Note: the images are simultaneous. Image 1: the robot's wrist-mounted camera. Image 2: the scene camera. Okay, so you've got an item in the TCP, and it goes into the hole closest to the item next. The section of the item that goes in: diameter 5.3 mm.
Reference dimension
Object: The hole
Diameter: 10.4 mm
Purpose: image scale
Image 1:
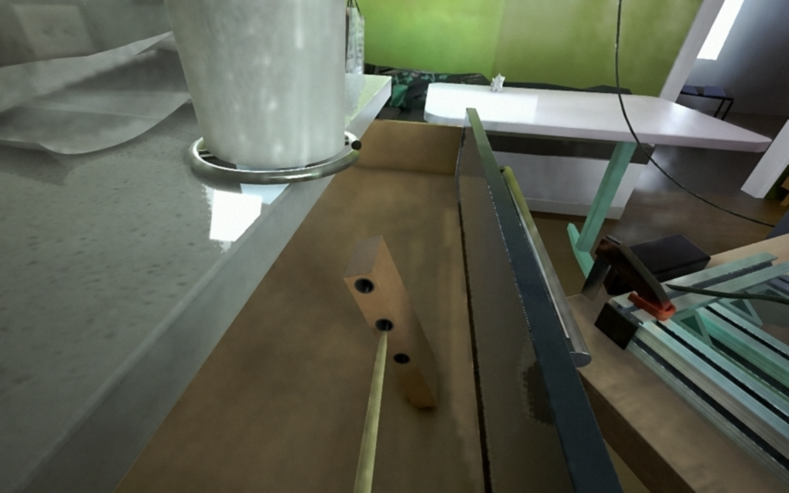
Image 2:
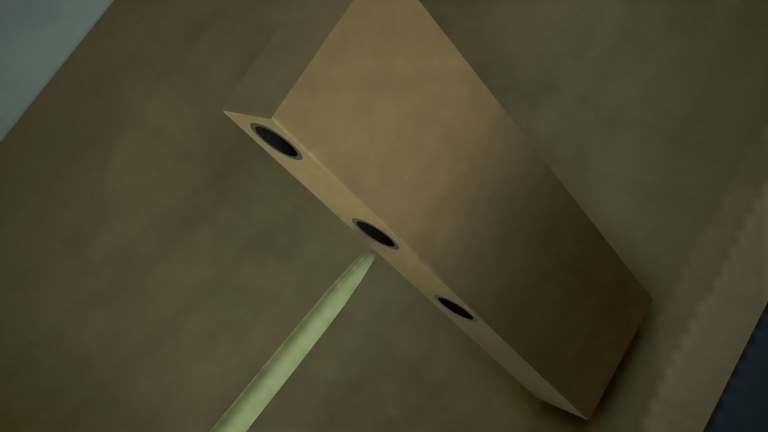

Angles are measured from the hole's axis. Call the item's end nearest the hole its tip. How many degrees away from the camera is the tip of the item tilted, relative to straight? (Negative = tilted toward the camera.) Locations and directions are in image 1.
18°
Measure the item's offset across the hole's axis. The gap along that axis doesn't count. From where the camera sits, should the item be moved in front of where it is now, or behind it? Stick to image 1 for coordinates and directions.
in front
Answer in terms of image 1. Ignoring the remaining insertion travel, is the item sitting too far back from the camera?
Yes.
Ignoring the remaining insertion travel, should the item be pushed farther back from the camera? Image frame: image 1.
No.
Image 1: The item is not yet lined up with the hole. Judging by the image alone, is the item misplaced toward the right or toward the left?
Toward the right
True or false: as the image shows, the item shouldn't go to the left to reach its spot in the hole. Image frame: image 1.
False
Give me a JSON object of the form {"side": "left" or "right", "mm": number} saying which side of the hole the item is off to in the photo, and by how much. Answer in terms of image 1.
{"side": "right", "mm": 0.7}
